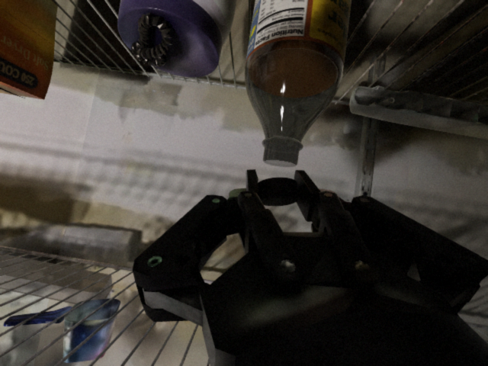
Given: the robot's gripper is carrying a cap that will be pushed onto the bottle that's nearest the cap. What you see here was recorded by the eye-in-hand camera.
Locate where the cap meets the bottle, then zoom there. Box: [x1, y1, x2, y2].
[240, 130, 340, 230]
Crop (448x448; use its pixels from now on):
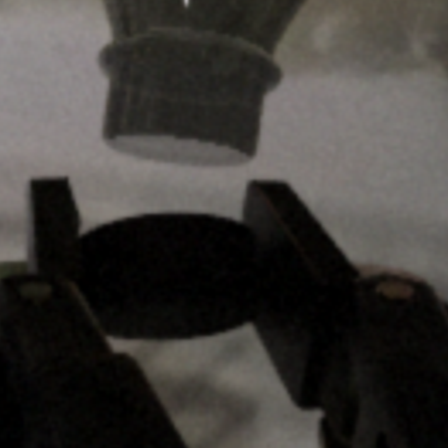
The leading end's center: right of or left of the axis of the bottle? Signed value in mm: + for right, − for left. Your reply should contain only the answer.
0.3
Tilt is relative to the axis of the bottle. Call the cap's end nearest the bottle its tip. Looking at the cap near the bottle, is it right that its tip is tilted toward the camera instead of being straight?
No
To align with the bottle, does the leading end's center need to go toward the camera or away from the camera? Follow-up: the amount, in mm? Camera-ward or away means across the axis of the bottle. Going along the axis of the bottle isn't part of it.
Can't tell exactly from this view: somewhere between 14.0 mm toward and 1.0 mm toward. I'd look again from closer, or from another side.
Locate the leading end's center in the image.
[163, 245]
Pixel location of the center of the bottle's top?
[175, 152]
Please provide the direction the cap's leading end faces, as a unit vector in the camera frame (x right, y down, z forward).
[-0.01, -0.93, 0.36]
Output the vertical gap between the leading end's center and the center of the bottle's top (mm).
14.4
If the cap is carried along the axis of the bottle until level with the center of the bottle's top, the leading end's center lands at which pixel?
[176, 161]
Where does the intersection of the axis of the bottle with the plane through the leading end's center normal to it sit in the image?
[162, 241]
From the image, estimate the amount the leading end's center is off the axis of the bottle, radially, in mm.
7.4
